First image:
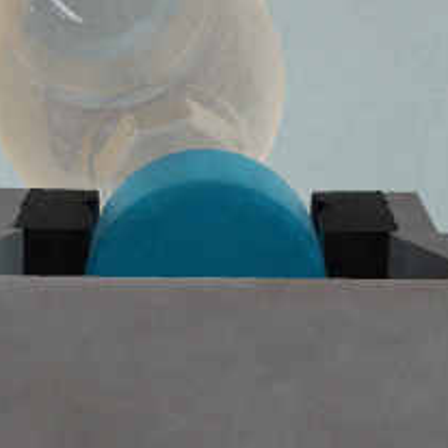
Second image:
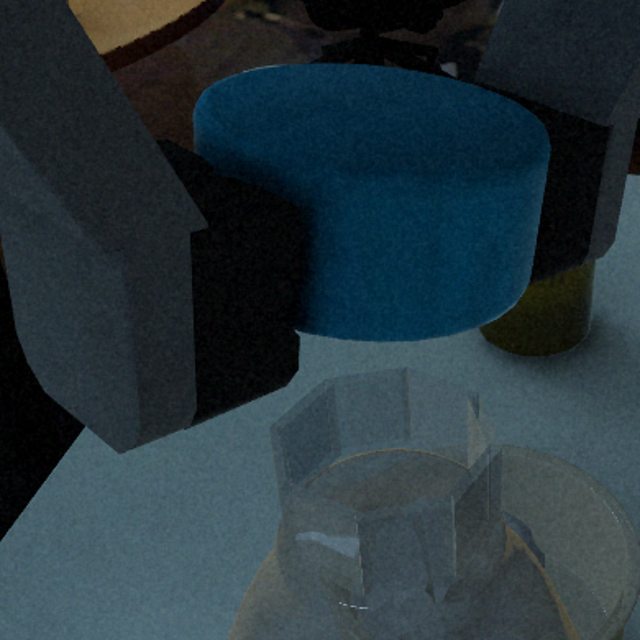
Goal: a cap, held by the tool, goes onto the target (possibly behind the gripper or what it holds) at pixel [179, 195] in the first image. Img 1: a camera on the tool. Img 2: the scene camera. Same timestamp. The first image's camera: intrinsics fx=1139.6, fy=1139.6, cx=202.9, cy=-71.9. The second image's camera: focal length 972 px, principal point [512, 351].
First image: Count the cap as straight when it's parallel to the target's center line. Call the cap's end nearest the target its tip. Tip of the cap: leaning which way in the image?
Right
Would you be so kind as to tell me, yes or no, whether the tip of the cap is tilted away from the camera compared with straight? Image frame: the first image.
Yes
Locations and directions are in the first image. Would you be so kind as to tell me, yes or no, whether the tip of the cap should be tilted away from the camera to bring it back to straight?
No
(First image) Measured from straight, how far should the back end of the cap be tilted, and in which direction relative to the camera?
4°, away from the camera
